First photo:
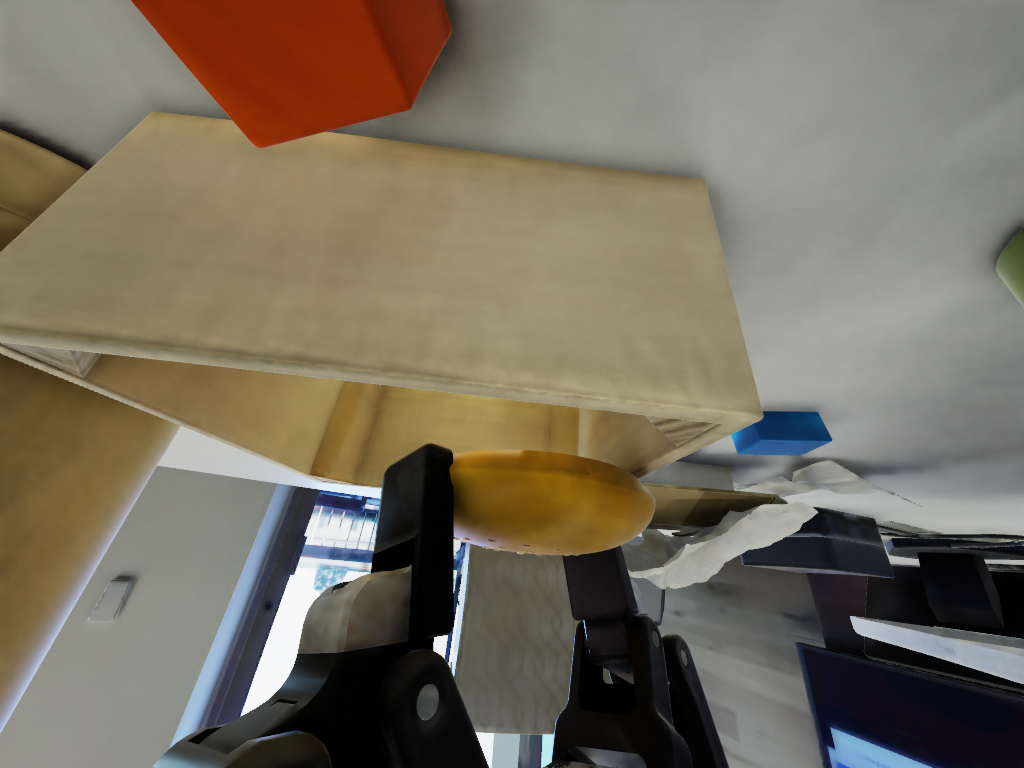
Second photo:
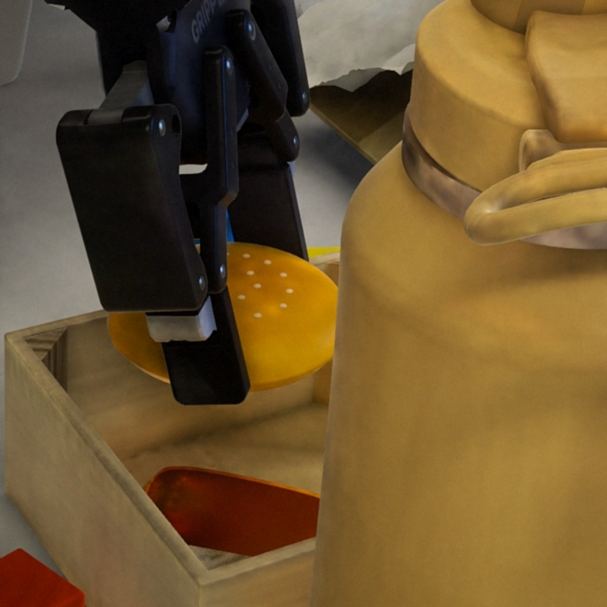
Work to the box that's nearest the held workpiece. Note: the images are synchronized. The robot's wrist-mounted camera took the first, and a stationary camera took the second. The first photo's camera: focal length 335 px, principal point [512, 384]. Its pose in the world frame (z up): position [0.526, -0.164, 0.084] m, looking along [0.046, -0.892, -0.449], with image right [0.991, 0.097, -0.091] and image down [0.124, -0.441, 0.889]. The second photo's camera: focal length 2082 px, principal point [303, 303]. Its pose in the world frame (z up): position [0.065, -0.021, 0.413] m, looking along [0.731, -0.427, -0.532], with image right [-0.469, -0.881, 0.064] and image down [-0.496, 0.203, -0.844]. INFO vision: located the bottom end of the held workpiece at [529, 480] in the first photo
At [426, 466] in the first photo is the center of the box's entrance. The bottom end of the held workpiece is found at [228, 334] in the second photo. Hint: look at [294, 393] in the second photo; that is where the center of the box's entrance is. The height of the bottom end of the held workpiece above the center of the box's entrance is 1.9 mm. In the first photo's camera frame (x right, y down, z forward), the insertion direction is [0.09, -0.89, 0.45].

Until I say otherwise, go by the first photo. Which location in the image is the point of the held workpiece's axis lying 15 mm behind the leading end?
[526, 531]

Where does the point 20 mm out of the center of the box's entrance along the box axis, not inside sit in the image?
[413, 531]

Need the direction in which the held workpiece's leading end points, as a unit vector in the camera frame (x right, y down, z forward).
[0.08, -0.89, 0.46]

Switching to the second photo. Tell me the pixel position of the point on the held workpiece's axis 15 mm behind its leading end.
[229, 292]

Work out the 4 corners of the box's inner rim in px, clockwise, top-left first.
[19, 336], [364, 252], [584, 452], [207, 570]

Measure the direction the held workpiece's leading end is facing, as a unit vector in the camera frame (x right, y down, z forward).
[-0.05, 0.85, 0.53]

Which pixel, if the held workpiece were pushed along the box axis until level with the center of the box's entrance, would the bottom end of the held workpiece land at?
[227, 339]

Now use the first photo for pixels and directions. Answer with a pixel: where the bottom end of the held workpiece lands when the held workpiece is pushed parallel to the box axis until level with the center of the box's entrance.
[529, 474]

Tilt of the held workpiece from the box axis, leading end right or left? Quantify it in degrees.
0.6 degrees left

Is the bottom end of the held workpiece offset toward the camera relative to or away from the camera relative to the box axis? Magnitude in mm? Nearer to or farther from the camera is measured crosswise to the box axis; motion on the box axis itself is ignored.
6.4 mm toward

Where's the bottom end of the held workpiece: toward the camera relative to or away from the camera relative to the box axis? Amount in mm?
6.4 mm toward

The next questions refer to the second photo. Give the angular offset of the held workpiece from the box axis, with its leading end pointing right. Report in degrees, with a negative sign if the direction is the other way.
0.7
